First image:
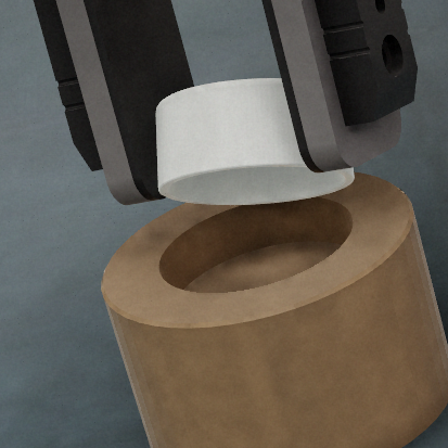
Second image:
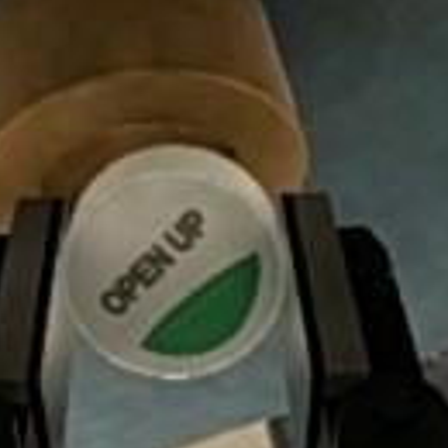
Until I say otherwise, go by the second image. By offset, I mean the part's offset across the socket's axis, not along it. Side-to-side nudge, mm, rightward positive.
-3 mm
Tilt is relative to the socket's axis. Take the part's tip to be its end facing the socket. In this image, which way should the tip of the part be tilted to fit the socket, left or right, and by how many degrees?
Left, 4 degrees
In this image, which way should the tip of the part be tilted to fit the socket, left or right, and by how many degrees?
Left, 4 degrees
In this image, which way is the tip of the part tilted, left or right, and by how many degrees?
Right, 4 degrees
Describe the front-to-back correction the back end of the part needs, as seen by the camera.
Leaning away from the camera
